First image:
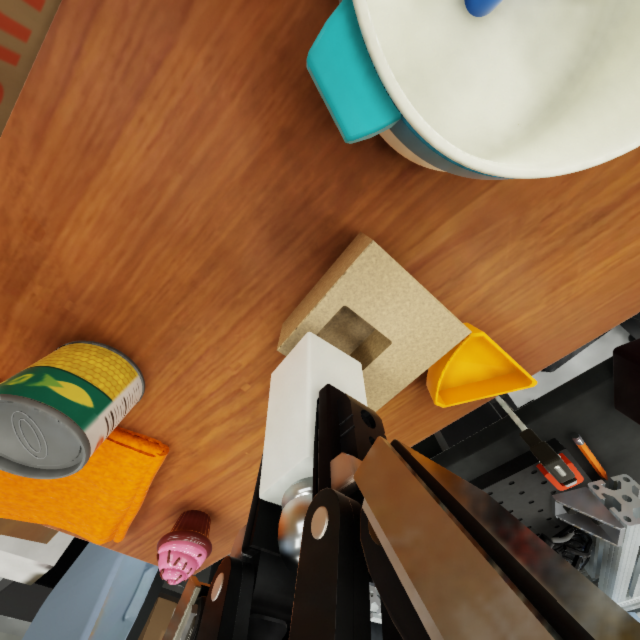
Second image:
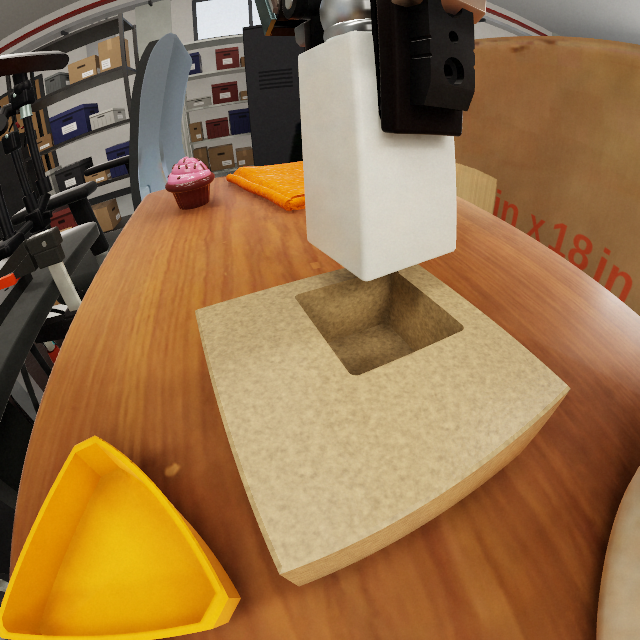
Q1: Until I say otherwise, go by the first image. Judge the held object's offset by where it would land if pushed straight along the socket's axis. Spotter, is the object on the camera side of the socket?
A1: No
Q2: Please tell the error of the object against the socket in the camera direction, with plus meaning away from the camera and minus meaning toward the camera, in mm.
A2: +3.2 mm
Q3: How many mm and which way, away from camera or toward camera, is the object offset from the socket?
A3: 3.2 mm away from the camera.
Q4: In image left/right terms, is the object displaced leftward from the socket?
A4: Yes
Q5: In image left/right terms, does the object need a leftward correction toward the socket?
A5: No
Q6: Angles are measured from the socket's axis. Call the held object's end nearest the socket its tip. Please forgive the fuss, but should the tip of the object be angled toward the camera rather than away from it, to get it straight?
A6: No
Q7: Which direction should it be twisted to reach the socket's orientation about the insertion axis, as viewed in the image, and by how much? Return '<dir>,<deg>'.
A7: clockwise,2
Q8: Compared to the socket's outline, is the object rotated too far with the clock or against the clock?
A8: against
